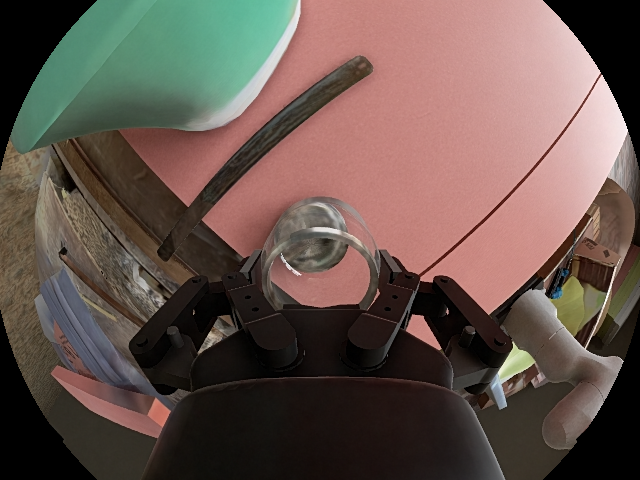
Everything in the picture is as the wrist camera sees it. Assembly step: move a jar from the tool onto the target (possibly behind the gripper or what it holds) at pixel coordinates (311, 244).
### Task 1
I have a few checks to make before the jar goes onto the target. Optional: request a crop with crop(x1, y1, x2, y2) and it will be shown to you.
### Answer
crop(280, 160, 420, 300)
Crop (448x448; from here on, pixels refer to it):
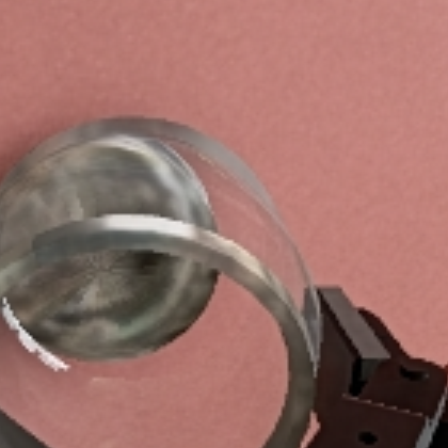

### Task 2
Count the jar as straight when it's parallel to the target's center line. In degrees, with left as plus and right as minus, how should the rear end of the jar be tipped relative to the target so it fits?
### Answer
-1.6°

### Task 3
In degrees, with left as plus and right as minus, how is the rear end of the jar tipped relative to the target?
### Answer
+1.6°

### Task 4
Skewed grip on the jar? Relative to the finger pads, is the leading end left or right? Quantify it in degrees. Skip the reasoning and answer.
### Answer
Right, 0.8°

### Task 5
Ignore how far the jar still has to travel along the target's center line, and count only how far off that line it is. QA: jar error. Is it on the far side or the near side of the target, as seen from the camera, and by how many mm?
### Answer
Near side, 11.9 mm

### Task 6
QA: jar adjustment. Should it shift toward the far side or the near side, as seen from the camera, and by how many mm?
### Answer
Far side, 11.9 mm

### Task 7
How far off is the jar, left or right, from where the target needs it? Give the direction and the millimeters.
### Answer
8.5 mm right

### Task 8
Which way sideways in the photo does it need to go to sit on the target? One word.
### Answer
left

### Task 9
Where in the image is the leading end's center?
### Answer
(131, 263)

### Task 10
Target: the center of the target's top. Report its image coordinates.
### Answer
(99, 270)

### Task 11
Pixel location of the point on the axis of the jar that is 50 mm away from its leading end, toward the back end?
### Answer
(128, 369)

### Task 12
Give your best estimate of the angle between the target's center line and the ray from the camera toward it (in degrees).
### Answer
26.9°

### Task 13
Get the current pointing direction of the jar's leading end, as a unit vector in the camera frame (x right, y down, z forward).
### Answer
[0.01, -0.38, 0.92]

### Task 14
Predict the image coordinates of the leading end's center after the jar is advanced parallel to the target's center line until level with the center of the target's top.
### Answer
(130, 231)
